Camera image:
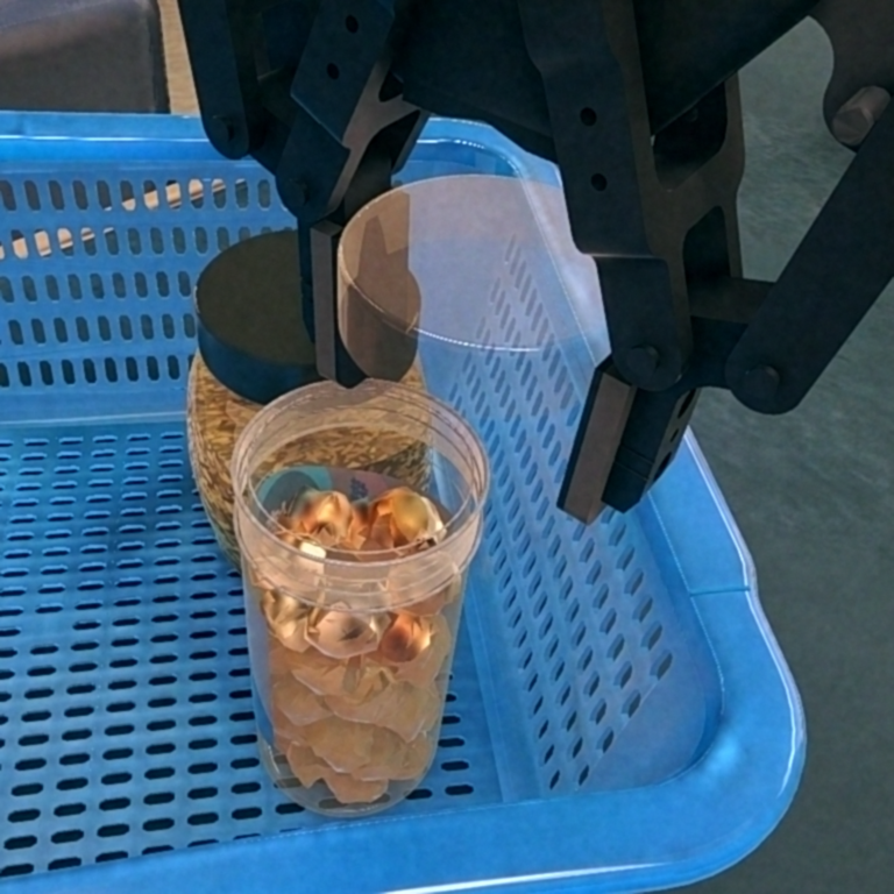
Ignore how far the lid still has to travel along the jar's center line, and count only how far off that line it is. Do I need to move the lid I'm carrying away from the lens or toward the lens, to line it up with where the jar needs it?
I need to move it toward the lens.
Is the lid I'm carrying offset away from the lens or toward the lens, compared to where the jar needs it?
It's offset away from the lens.
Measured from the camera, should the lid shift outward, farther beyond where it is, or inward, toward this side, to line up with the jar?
Inward
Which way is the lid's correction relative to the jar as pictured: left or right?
Left
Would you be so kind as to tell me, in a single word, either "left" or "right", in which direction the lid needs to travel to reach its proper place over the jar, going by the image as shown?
left
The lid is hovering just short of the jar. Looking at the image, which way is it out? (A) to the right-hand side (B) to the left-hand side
A
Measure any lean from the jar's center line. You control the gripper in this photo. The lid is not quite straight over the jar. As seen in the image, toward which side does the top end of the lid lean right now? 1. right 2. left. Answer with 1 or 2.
2
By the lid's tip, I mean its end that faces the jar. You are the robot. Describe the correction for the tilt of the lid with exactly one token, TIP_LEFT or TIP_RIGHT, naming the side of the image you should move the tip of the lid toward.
TIP_LEFT
